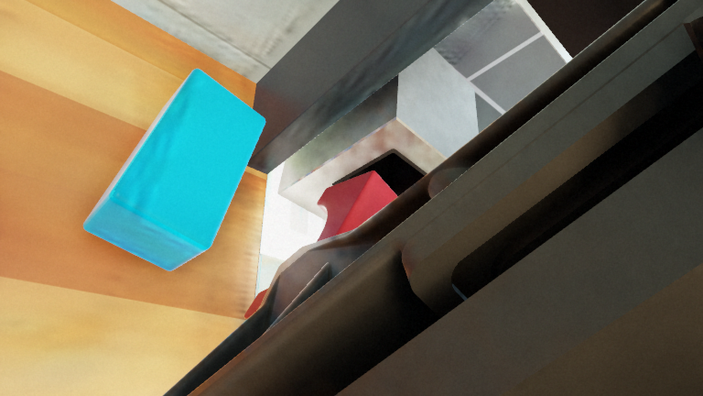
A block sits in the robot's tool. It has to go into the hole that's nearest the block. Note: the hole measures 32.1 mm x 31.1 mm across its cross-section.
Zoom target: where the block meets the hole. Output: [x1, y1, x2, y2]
[260, 40, 520, 300]
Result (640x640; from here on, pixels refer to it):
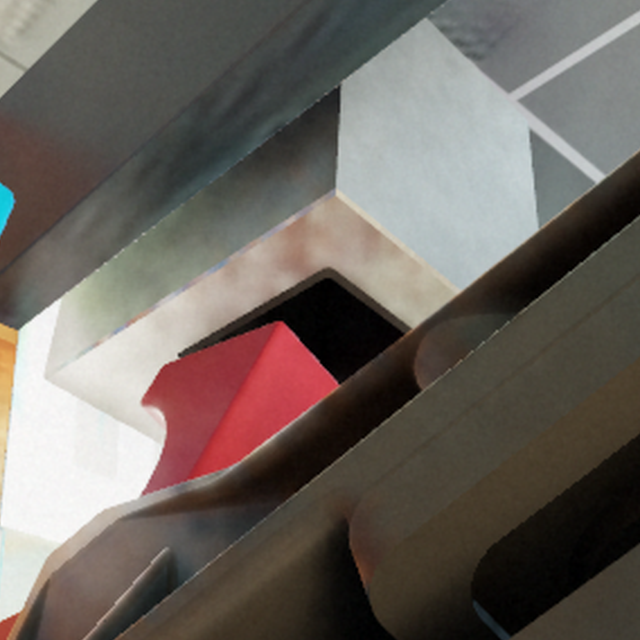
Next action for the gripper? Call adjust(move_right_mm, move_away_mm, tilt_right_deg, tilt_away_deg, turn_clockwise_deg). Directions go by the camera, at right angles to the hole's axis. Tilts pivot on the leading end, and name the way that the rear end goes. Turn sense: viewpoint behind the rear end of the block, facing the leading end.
adjust(6.7, 2.0, 19, 4, -1)
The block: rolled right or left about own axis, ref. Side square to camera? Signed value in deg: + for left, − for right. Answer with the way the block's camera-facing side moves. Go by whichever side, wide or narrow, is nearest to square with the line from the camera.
-30
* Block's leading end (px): (279,406)
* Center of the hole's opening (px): (323,365)
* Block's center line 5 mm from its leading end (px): (267,429)
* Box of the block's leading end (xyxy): [162, 316, 403, 480]
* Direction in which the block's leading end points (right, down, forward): [0.41, -0.71, 0.57]
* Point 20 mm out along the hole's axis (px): (317,470)
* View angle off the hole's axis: 54°
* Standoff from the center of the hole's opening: 10.0 mm
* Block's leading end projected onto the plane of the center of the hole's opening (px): (283,355)
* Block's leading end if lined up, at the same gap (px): (320,416)
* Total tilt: 19°
